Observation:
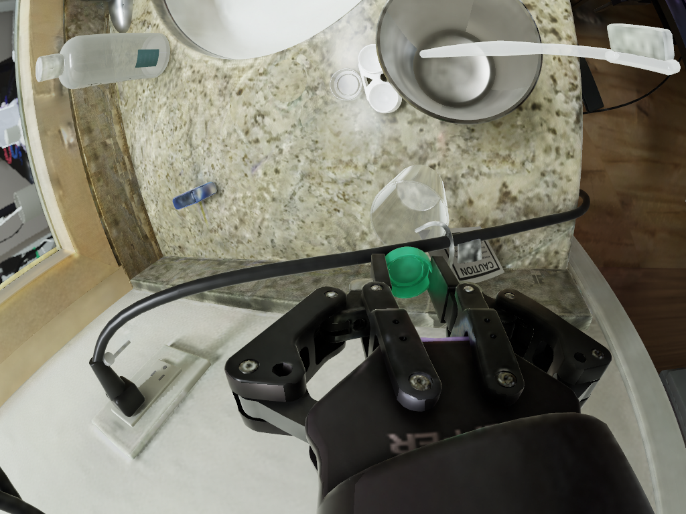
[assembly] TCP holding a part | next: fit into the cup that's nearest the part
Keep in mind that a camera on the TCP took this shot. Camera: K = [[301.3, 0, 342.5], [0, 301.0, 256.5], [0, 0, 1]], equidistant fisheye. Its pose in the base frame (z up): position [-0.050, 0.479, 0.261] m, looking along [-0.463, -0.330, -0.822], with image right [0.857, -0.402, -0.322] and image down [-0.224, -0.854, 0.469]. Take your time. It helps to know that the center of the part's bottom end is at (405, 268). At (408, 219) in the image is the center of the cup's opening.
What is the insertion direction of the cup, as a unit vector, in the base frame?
[0.00, 0.00, -1.00]
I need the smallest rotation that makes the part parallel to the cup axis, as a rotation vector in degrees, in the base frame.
[-9, -13, 0]
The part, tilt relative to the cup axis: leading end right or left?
left
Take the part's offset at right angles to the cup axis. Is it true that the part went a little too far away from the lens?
Yes
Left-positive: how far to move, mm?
7 mm
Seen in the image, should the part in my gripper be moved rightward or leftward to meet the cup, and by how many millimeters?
Leftward, 7 mm
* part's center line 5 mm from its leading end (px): (406, 273)
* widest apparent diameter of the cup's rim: 75 px
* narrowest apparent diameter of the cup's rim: 69 px
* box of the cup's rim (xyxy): [372, 182, 446, 252]
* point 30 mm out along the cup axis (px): (402, 238)
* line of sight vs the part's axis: 36°
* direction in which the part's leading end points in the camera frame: [0.05, -0.54, 0.84]
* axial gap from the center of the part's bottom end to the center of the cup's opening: 35 mm
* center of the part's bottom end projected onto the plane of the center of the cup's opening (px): (412, 242)
